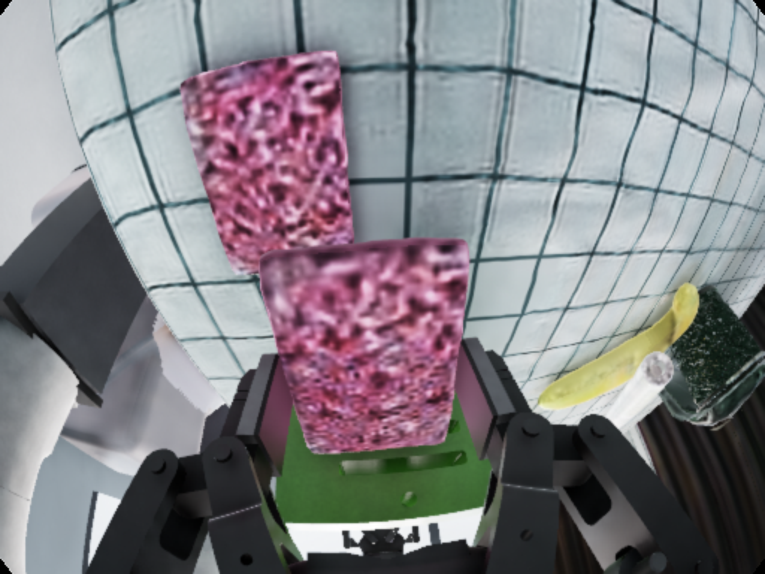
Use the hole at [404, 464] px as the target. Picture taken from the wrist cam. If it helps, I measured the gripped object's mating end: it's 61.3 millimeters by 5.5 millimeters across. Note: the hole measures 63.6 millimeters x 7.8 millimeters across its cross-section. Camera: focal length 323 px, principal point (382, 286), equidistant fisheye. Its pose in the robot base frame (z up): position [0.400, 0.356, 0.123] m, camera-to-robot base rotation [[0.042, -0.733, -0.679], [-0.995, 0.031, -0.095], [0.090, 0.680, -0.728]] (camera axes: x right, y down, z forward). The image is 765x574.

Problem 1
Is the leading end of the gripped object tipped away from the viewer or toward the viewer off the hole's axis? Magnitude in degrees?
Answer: toward, 14°

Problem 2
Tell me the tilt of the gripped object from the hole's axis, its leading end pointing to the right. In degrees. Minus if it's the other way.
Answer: 7

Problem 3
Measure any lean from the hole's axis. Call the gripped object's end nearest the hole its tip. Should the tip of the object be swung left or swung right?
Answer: It should be swung left.

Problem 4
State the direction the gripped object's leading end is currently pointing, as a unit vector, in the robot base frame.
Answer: [-0.96, -0.05, 0.27]

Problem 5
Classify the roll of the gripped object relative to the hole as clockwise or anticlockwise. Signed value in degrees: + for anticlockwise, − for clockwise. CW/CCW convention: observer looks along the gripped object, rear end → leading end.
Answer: -1

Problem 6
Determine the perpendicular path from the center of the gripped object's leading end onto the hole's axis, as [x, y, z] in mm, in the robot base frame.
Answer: [0.0, -12.8, 4.6]

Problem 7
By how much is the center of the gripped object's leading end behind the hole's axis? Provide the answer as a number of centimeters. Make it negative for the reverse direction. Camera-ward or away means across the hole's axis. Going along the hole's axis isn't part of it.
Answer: 0.0

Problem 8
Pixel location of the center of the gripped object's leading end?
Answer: (378, 447)

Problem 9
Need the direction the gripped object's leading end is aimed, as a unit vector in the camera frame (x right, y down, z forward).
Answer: [0.03, 0.89, 0.46]

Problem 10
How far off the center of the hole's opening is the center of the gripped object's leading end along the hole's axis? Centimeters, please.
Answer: Hard to tell from this far: roughly 0.8 to 2.6 cm. A closer look would help.

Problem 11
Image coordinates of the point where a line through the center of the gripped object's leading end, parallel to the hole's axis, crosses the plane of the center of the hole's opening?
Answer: (377, 458)
